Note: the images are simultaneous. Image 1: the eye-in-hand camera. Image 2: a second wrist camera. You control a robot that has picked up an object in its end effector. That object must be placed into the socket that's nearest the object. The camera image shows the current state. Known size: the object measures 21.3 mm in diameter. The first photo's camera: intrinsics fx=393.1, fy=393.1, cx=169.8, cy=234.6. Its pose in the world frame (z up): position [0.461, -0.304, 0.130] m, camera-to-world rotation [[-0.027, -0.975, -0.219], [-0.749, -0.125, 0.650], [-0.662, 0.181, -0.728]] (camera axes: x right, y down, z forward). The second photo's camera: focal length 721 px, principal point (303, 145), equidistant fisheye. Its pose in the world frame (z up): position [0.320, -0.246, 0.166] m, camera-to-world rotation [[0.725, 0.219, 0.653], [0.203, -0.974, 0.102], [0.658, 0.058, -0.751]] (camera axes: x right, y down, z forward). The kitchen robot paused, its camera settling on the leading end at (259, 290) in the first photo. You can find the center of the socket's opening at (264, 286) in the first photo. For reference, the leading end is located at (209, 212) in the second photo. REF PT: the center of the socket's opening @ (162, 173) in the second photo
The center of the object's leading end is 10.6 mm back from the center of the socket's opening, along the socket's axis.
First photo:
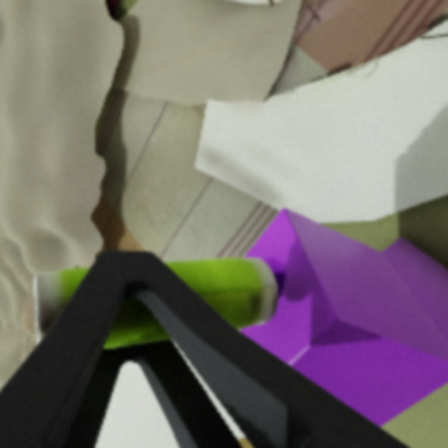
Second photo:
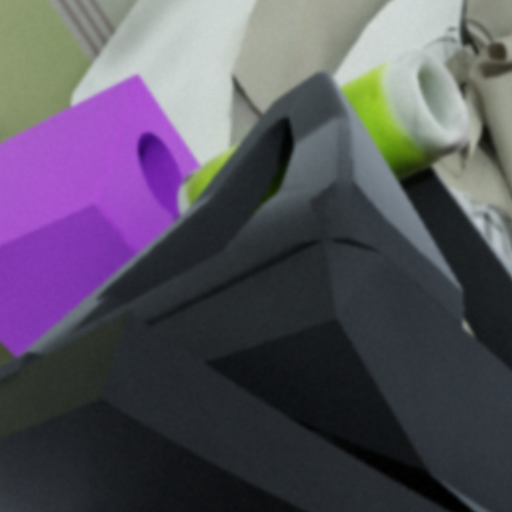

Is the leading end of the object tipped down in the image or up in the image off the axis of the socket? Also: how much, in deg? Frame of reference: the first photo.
Up, 22.6 degrees
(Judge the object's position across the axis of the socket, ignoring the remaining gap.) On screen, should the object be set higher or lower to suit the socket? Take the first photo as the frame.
higher
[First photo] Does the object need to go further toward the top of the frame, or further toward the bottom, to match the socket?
Further toward the top
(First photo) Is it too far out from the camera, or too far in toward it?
Too far in toward the camera, 15.1 mm.
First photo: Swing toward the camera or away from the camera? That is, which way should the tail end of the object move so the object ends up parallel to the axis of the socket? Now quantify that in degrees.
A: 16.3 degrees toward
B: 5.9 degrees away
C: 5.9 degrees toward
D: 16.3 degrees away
B
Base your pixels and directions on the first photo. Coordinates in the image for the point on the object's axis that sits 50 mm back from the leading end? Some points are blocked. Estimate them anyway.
(97, 307)
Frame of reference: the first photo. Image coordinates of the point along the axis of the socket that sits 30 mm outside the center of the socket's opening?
(190, 257)
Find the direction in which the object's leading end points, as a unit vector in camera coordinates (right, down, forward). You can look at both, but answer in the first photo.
[0.93, -0.04, 0.37]
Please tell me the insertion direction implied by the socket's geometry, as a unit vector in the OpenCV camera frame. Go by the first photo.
[0.89, 0.35, 0.28]
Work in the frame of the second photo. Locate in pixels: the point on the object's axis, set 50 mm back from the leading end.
(377, 129)
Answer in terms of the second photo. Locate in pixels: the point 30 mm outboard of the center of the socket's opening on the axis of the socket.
(269, 126)
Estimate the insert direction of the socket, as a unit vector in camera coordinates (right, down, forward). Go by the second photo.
[-0.90, 0.38, 0.21]
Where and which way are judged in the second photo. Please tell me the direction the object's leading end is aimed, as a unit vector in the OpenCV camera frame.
[-0.73, 0.37, 0.58]
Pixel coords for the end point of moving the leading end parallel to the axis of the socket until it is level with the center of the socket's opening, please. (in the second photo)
(171, 227)
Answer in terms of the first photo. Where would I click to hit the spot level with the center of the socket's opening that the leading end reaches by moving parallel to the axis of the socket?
(286, 300)
